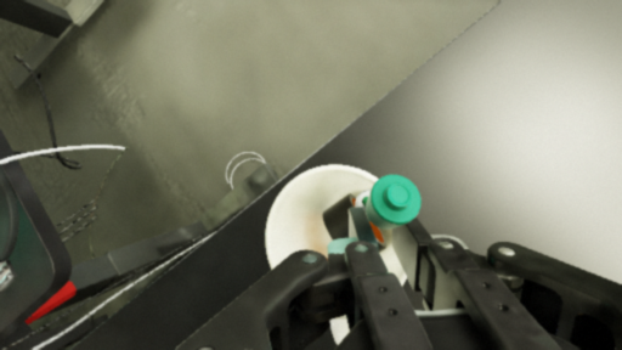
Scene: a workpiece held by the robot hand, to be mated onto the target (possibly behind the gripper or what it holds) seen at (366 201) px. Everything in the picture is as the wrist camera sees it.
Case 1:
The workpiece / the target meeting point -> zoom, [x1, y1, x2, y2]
[330, 170, 460, 300]
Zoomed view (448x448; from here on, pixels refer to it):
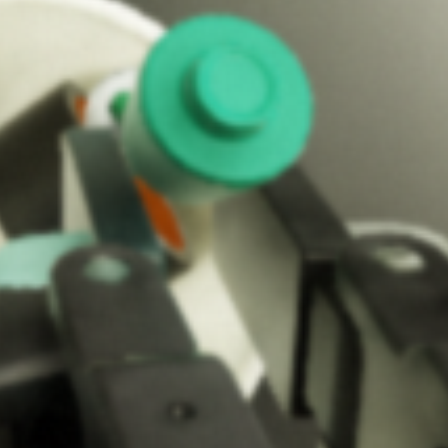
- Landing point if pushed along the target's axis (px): [197, 129]
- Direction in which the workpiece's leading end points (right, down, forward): [0.00, 0.32, 0.95]
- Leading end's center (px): [184, 140]
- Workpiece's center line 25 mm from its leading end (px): [229, 86]
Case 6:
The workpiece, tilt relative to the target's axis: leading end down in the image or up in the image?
Down
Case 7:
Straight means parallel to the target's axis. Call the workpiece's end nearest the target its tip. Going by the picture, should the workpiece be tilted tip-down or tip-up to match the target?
tip-up
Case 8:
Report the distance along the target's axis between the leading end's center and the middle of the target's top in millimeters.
Unclear from nearly end-on: probably 4 to 23 mm. A look from the side would help.
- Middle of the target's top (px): [124, 107]
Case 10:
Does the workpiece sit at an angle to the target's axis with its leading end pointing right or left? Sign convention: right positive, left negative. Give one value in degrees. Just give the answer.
-16
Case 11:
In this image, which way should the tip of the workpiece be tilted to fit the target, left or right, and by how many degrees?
Right, 16 degrees
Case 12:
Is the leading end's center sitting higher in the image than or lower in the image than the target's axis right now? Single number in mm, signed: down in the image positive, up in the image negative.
2.9
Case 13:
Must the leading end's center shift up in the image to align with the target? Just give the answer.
Yes
